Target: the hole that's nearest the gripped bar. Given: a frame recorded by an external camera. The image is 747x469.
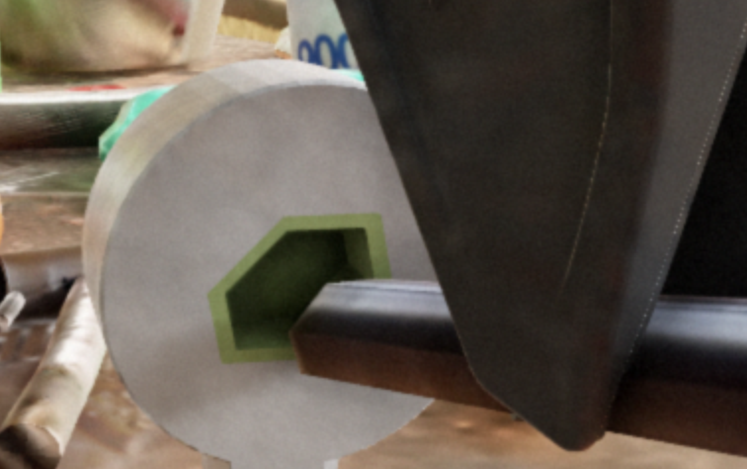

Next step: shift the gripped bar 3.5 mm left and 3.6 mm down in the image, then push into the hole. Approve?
Not yet. That move goes the wrong way. Swing the gripped bar's back end 17° left and 14° down in the image, pivoting on its leading end. Shift the gripped bar 3.5 mm left and 3.6 mm up in the image. Then guide it straight in.
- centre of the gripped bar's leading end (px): x=333, y=325
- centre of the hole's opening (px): x=300, y=289
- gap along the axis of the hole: 2.5 mm
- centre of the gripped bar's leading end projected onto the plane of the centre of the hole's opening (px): x=326, y=318
